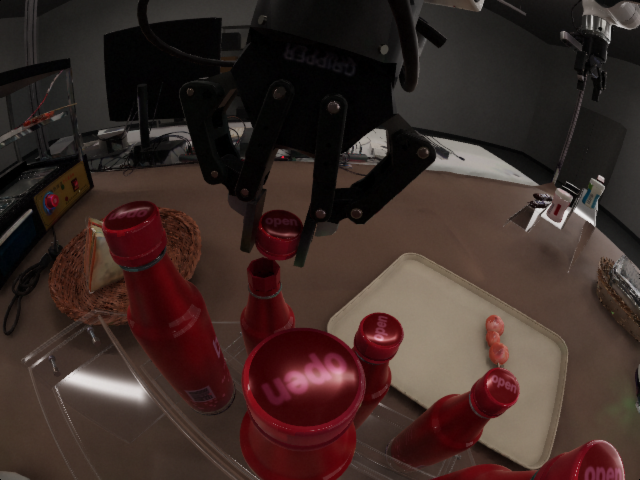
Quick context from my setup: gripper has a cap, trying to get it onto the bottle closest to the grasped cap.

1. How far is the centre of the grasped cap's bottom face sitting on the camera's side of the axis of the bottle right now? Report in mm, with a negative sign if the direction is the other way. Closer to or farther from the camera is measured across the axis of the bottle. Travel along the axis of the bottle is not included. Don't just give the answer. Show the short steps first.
Lower end at (277, 242), bottle at (263, 267)
Gap along the axis ≈ 26.5 mm
Pushed straight on, it lands at (277, 272)
Its miss has a component of 5.4 px closer to the camera
Scale that way ≈ 0.95 px/mm
Offset = 5.4 / 0.95 = 5.7 mm
Final answer: +5.7
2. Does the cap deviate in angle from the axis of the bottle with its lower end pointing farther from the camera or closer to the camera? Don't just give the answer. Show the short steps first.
Lower end at (277, 242)
10 mm back along its center line: (279, 232)
If it were straight, that would be at (277, 229)
The difference has a component of 1.8 px closer to the camera
At about 0.91 px/mm, that's 1.8 / 0.91 = 2.0 mm
Its upper end leans asin(2.0 / 10) = 12° that way, so its lower end points farther from the camera
Final answer: farther
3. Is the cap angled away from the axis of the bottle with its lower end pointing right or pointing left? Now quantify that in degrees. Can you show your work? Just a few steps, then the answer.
Lower end at (277, 242)
10 mm back along its center line: (279, 232)
If it were straight, that would be at (277, 229)
The difference has a component of 2.1 px right
At about 1.6 px/mm, that's 2.1 / 1.6 = 1.3 mm
Its upper end leans asin(1.3 / 10) = 7° that way, so its lower end points left
Final answer: left, 7°
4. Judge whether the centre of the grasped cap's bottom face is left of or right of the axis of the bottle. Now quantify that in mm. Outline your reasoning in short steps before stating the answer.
Lower end at (277, 242), bottle at (263, 267)
Gap along the axis ≈ 26.5 mm
Pushed straight on, it lands at (277, 272)
Its miss has a component of 14.3 px right
Scale that way ≈ 1.4 px/mm
Offset = 14.3 / 1.4 = 10.2 mm
Final answer: right, 10.2 mm
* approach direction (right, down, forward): [-0.09, 0.81, 0.58]
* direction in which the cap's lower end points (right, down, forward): [-0.25, 0.67, 0.70]
